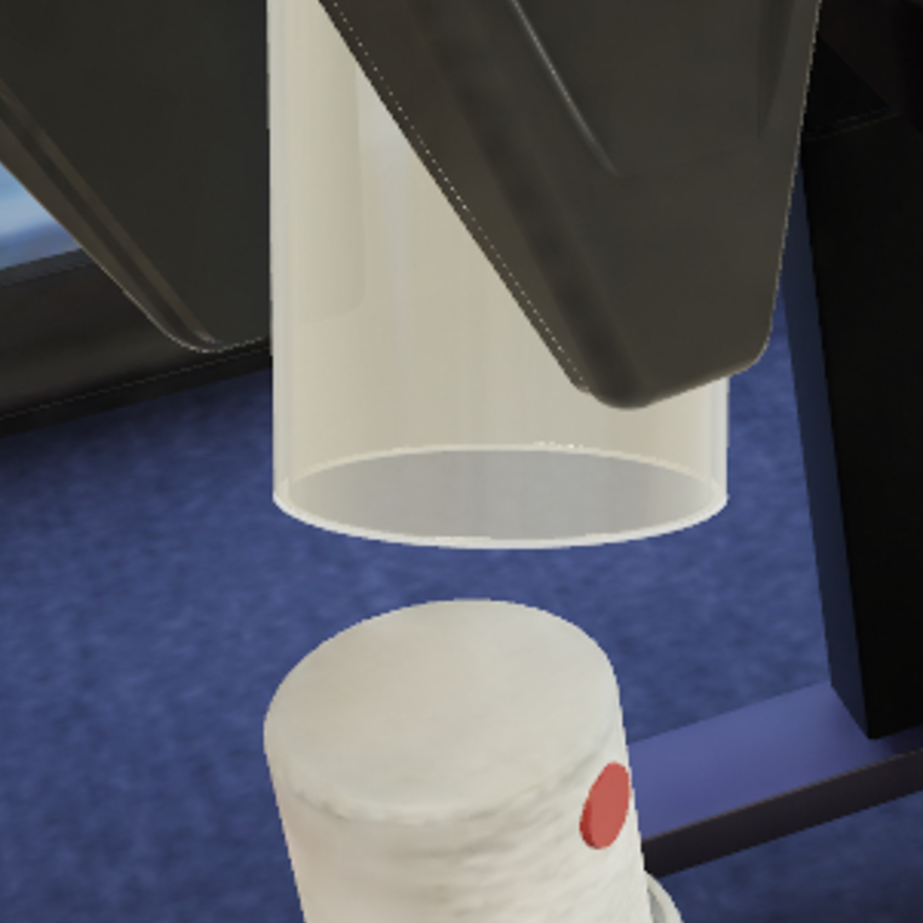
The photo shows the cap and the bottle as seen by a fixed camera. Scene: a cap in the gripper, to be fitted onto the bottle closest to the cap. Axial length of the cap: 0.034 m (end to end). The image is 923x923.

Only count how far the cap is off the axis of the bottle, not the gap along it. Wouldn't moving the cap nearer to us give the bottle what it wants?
Yes

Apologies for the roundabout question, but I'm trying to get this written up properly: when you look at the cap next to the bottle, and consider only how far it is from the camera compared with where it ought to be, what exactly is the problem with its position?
It's too far from the camera

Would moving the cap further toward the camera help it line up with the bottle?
Yes

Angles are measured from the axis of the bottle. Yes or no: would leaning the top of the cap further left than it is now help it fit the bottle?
yes

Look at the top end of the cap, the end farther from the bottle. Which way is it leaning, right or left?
Right

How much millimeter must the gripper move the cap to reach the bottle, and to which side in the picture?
4.8 mm to the left

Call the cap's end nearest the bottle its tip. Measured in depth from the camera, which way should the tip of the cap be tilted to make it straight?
Away from the camera
